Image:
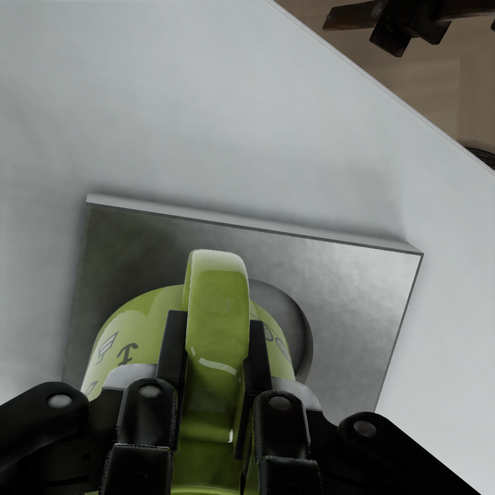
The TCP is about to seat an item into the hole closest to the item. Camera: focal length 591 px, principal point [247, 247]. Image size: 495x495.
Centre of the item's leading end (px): [192, 367]
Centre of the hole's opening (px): [228, 360]
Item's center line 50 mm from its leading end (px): [188, 461]
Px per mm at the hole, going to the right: 2.1
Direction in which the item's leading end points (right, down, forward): [-0.05, -0.48, 0.88]
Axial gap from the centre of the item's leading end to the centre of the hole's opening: 28 mm
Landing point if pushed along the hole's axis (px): [184, 336]
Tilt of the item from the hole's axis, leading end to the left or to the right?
Right
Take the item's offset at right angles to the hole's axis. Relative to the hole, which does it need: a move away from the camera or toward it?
away
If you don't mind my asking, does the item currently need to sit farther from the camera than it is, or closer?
farther
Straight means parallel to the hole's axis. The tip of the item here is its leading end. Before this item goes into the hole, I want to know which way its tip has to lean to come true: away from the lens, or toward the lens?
Away from the lens
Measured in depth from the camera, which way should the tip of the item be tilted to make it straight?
Away from the camera
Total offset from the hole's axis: 26 mm
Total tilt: 13°
